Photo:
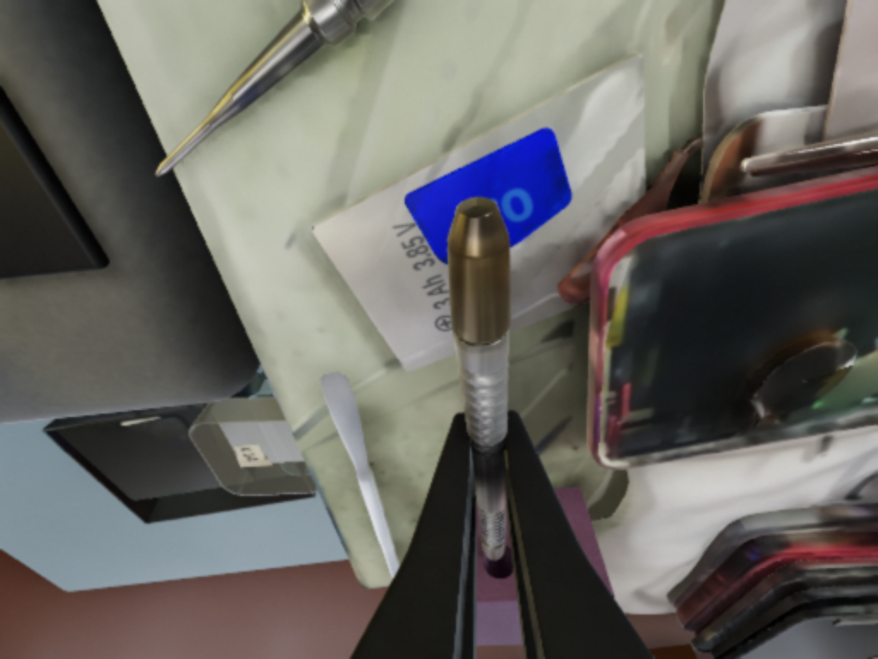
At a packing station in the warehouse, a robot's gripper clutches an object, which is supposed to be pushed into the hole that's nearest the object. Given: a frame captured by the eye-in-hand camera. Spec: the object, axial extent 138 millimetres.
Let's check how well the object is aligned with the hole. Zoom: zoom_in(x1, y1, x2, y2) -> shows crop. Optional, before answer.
zoom_in(430, 460, 610, 640)
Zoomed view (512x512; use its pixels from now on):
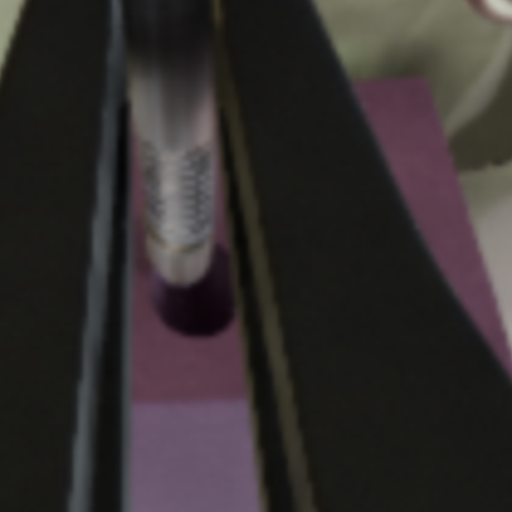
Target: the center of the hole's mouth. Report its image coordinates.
[196, 286]
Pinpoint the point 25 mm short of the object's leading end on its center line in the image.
[177, 202]
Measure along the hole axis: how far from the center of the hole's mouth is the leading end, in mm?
2.9 mm
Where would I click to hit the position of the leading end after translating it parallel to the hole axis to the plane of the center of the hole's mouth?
[181, 271]
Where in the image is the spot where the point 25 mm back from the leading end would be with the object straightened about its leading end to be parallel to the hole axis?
[169, 156]
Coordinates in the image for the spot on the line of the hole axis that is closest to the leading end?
[195, 275]
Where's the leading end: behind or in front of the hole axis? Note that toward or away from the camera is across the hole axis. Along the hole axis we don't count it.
Behind
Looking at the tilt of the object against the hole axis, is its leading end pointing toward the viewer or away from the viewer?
Away
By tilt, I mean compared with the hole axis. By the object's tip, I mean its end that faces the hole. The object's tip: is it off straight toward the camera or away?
Away, by 11°.
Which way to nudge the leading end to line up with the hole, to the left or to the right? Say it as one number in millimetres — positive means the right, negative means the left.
+1.6
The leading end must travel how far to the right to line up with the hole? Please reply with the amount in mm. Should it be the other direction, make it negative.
+1.6
